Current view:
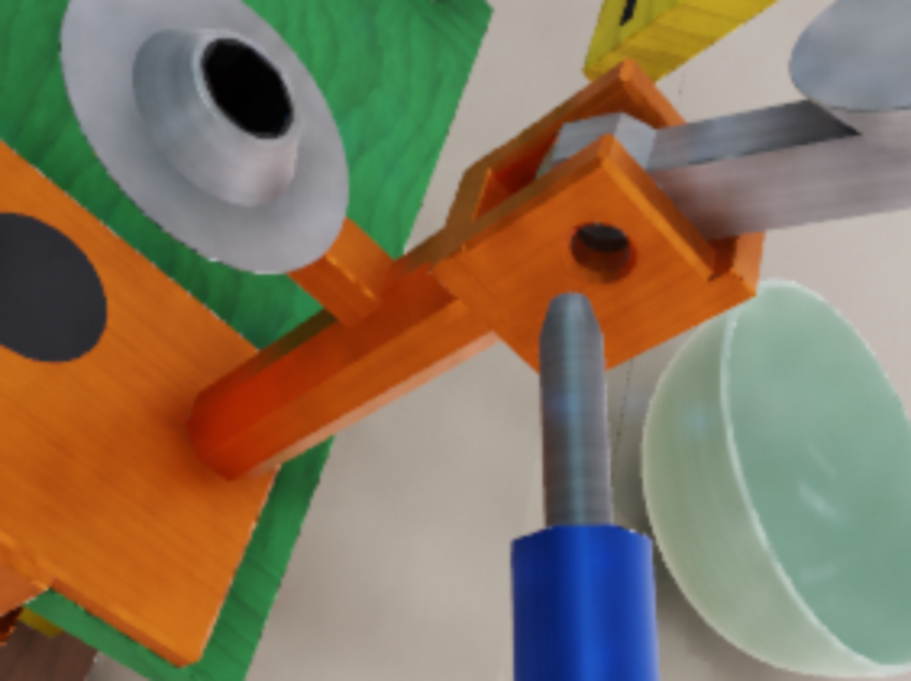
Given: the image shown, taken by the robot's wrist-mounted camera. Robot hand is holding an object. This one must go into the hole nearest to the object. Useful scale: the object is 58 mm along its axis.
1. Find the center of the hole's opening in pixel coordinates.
[599, 252]
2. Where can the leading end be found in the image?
[569, 300]
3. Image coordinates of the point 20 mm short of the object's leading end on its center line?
[577, 500]
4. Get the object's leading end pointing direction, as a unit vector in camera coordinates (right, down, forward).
[-0.02, -0.95, 0.31]
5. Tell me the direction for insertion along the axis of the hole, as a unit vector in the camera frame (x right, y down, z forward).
[0.22, -0.81, 0.55]
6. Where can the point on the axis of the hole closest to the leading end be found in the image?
[570, 363]
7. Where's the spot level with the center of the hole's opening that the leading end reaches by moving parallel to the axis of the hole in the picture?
[599, 188]
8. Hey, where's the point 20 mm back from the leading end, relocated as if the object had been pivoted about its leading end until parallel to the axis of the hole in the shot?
[525, 462]
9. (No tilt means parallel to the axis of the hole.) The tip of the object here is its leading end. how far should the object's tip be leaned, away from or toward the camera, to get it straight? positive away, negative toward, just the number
+15°
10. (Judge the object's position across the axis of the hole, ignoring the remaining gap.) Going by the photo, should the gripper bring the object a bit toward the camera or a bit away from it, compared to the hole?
A bit away from the camera, 8.1 mm.
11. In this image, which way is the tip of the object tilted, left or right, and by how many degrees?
Left, 15 degrees
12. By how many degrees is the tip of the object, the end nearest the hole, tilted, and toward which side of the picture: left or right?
15° to the left
